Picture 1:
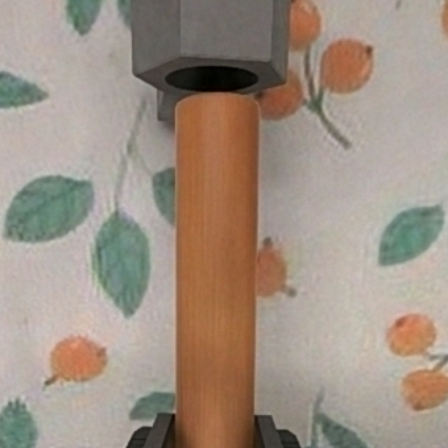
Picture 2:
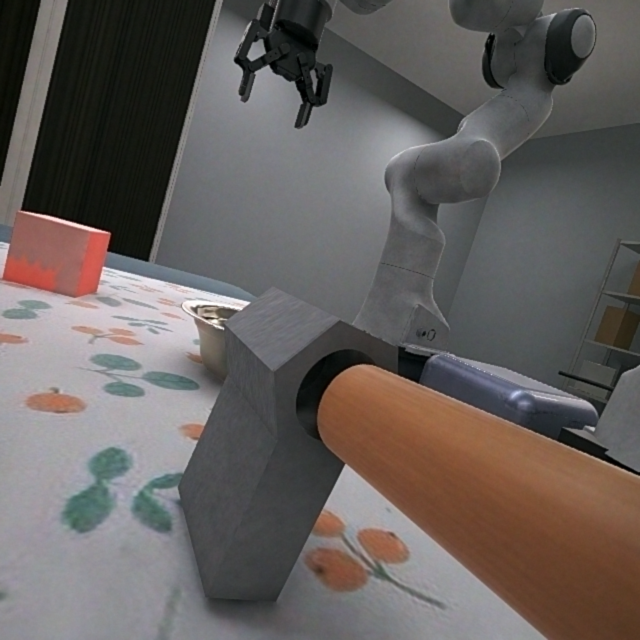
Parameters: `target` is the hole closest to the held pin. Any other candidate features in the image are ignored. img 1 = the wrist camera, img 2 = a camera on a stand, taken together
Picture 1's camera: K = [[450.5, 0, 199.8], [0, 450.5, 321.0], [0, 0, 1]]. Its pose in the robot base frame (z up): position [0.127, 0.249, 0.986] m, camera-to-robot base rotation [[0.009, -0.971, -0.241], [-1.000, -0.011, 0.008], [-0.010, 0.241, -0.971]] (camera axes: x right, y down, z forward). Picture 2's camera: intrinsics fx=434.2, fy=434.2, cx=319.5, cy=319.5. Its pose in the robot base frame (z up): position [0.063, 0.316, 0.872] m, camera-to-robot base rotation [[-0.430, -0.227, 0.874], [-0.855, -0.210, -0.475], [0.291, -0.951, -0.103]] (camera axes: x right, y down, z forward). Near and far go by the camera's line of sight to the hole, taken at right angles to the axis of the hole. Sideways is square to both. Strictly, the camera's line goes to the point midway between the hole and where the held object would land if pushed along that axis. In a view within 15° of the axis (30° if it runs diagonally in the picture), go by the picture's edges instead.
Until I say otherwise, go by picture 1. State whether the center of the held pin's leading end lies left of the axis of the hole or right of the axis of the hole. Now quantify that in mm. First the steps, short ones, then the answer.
Leading end at x=217, y=105, hole at x=211, y=80
Gap along the axis ≈ 6.7 mm
Pushed straight in, it lands at x=218, y=81
Its miss has a component of 6.3 px right
Scale that way ≈ 3.4 px/mm
Offset = 6.3 / 3.4 = 1.9 mm
Answer: right, 1.9 mm

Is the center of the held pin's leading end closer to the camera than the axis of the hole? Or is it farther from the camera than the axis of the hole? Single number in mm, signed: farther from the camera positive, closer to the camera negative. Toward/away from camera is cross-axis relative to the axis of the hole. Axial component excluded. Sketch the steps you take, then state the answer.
Picture 1: leading end at x=217, y=105, hole at x=211, y=80
Picture 2: leading end at x=356, y=409, hole at x=340, y=396
Let g be the gap along the axis, d the offset away from picture 1's camera, and s the offset to the right in picture 1
s ≈ 1.8 mm
In picture 1 it looks 6.7 mm out along the axis: 0.97 g + 0.25 d = 6.7
In picture 2 it looks 0.1 mm across the axis (down is positive): 0.9 d - 0.44 s = 0.1
Solving: g = 6.7 mm, d = 1.0 mm
Answer: +1.0

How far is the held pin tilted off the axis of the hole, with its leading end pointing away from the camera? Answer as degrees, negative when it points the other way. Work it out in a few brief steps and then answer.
If it were straight, the held pin would be seen about 78° from end-on
It's seen about 74° from end-on
Its rear end leans 78 - 74 = 4° closer to the camera, so its leading end points farther from the camera
Answer: +4
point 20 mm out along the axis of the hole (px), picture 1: x=210, y=152
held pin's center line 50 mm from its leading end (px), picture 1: x=215, y=273
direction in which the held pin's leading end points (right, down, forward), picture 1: [0.01, -0.99, -0.16]
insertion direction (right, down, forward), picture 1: [0.01, -0.97, -0.24]
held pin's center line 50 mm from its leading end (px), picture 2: x=509, y=505
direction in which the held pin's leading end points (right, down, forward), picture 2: [-0.46, -0.15, 0.88]
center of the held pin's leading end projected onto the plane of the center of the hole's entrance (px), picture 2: x=345, y=400

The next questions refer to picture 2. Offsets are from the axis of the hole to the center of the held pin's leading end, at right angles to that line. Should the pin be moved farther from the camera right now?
No
